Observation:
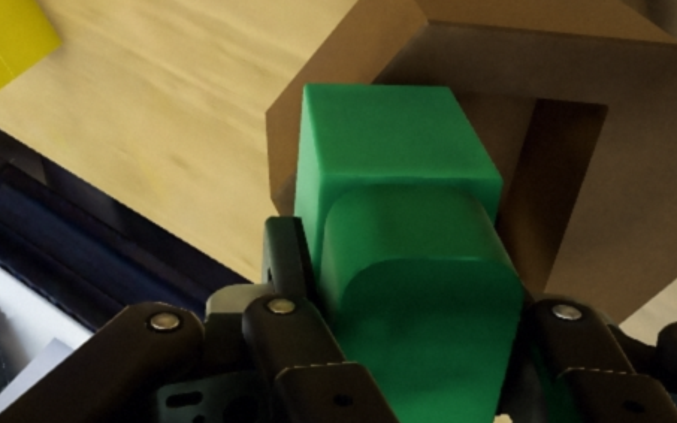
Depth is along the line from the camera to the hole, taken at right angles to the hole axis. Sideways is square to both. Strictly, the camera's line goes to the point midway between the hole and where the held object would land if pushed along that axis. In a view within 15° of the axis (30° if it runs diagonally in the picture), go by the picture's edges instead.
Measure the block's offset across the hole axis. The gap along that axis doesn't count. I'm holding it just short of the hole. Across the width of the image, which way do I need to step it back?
To the right.
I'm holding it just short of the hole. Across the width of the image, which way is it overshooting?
To the left.
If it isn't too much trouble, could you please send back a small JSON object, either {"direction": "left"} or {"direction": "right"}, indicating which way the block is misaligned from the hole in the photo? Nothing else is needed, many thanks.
{"direction": "left"}
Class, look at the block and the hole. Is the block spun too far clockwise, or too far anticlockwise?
anticlockwise
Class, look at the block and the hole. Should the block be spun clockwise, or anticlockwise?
clockwise
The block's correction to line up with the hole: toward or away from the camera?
Away
